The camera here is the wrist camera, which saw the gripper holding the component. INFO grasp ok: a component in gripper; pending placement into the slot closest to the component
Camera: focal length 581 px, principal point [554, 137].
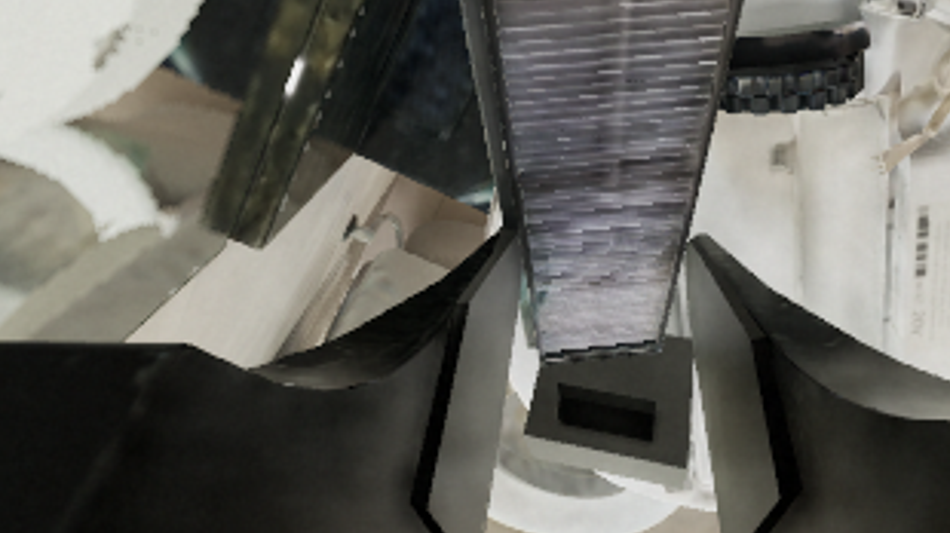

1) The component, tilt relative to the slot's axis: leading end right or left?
Left

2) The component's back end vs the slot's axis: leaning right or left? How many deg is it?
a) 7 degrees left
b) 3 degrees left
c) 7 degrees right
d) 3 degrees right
d

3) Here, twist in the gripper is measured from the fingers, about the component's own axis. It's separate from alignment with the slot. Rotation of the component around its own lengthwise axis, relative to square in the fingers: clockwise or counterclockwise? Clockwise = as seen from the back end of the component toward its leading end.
Counterclockwise

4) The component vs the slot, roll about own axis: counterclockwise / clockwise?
Counterclockwise

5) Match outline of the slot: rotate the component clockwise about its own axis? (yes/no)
Yes

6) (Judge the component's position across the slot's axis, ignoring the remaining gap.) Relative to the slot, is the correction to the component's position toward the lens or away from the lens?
Away from the lens

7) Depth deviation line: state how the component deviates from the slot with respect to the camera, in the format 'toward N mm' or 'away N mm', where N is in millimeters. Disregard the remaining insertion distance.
toward 10.0 mm

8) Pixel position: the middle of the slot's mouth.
[602, 411]

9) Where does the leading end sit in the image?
[591, 342]

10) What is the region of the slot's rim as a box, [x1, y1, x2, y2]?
[553, 384, 655, 440]

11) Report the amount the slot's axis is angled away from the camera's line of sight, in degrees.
17 degrees

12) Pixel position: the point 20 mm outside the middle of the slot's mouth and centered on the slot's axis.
[600, 396]

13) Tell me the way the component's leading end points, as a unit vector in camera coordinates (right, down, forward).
[0.04, 0.67, 0.74]

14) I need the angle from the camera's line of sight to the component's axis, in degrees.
23 degrees

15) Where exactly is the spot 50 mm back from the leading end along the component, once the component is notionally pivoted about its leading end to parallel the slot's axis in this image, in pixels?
[582, 266]

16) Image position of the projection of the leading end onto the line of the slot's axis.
[590, 314]
